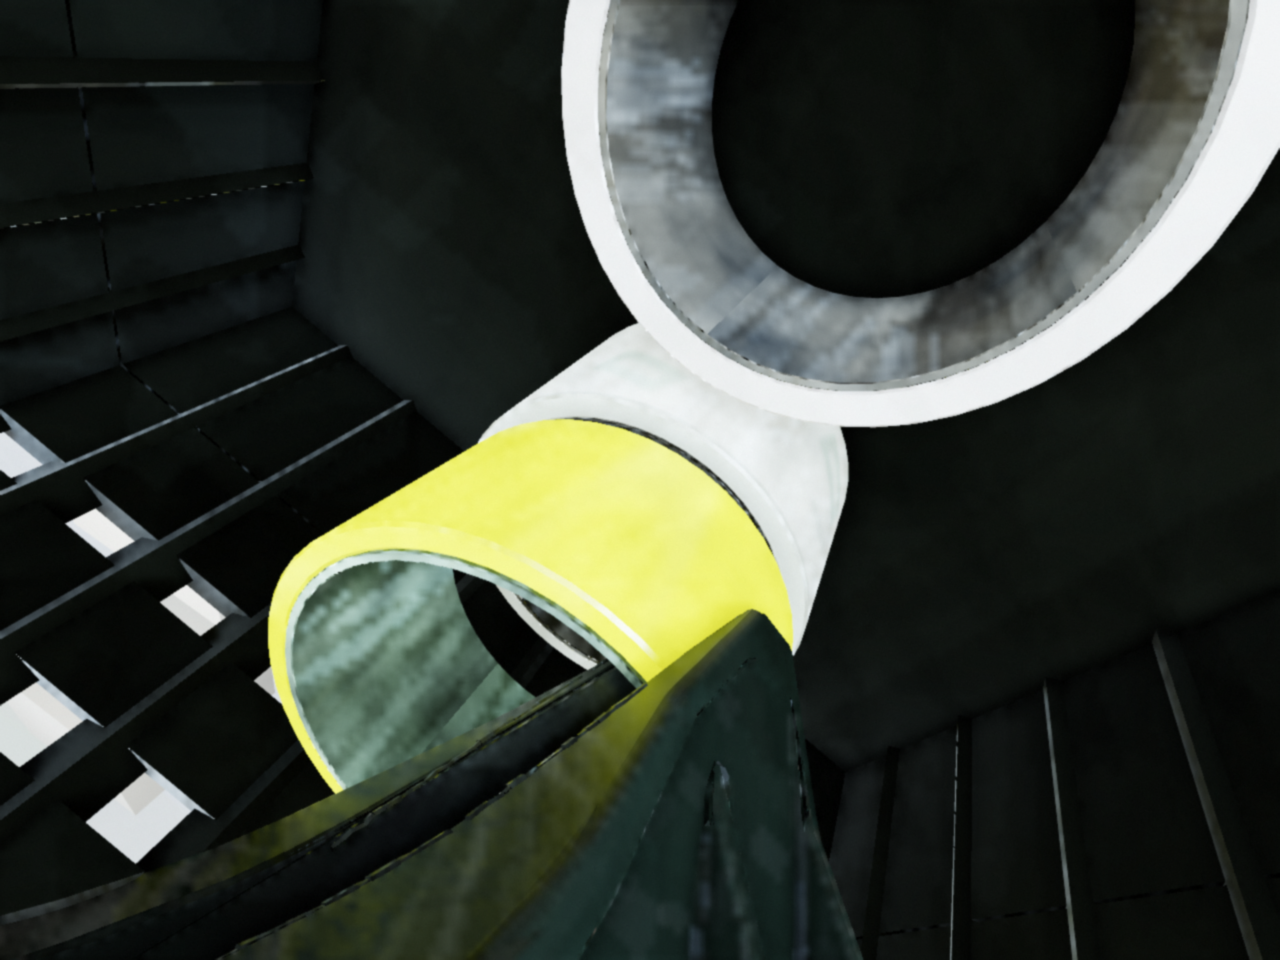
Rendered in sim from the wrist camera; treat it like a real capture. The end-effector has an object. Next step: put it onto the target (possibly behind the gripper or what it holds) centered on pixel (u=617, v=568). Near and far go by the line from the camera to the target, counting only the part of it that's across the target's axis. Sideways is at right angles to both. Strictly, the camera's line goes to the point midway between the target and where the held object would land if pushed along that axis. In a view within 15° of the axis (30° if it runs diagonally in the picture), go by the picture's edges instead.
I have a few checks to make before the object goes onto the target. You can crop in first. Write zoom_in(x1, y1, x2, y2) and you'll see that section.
zoom_in(400, 220, 1070, 890)
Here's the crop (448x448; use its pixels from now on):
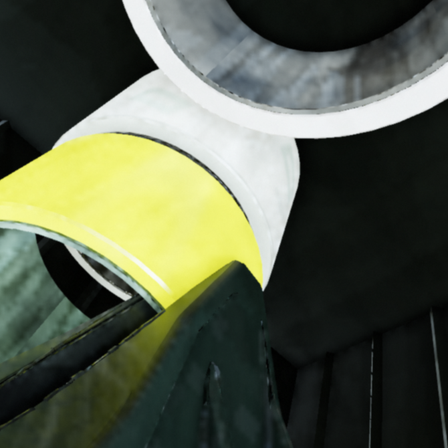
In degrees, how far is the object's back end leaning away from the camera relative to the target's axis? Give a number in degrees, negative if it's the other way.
-9.1
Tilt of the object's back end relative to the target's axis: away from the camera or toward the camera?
toward
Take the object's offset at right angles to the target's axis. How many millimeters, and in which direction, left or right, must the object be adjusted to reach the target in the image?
1 mm, left
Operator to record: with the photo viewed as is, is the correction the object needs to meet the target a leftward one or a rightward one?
Leftward
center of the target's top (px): (145, 232)
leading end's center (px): (129, 258)
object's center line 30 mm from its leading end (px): (83, 320)
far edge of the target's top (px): (104, 289)
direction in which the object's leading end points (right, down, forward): [0.36, -0.40, 0.85]
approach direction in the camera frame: [0.42, -0.51, 0.75]
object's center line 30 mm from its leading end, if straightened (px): (78, 328)
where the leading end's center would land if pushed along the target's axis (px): (146, 234)
